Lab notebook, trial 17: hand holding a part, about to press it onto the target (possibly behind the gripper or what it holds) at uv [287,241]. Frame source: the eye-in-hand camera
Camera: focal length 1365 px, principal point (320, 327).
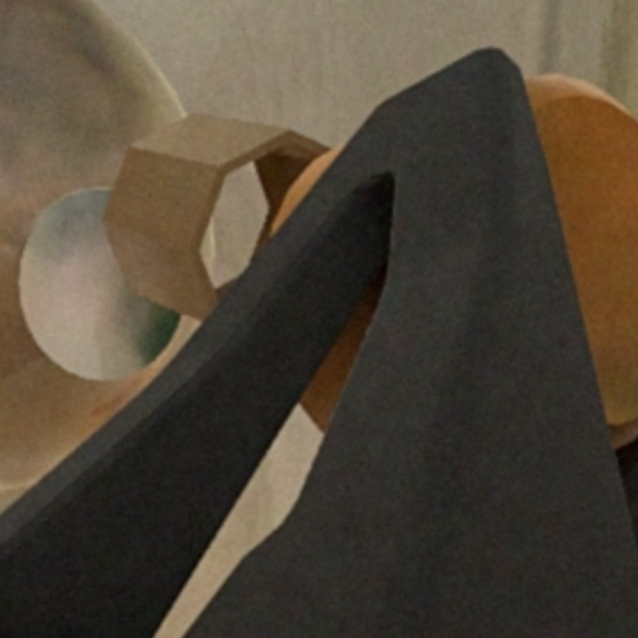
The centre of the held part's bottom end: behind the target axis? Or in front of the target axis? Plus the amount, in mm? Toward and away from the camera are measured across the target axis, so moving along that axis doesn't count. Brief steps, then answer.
Leading end at (393, 300), target at (287, 241)
Gap along the axis ≈ 34.4 mm
Pushed straight on, it lands at (228, 247)
Its miss has a component of 55.1 px toward the viewer
Scale that way ≈ 6.73 px/mm
Offset = 55.1 / 6.73 = 8.2 mm
=> In front, 8.2 mm

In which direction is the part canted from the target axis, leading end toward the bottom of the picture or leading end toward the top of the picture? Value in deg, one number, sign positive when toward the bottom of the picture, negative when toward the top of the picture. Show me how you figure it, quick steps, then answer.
Leading end at (393, 300)
20 mm back along its center line: (537, 280)
If it were straight, that would be at (522, 342)
The difference has a component of 63.9 px toward the top of the picture
At about 10.89 px/mm, that's 63.9 / 10.89 = 5.9 mm
Its back end leans asin(5.9 / 20) = 17° that way, so its leading end points toward the bottom of the picture
=> 17

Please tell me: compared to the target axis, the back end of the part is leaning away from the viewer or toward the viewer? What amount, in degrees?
Away, 1°

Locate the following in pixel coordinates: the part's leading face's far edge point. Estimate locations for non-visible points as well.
(506, 335)

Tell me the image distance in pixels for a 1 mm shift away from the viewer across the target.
6.5

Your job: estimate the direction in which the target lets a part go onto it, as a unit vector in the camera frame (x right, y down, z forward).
[-0.55, -0.21, 0.81]

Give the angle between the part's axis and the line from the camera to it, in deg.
42°

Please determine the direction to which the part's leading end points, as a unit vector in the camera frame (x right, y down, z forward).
[-0.63, 0.08, 0.78]

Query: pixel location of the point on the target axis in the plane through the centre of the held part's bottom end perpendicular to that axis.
(458, 291)
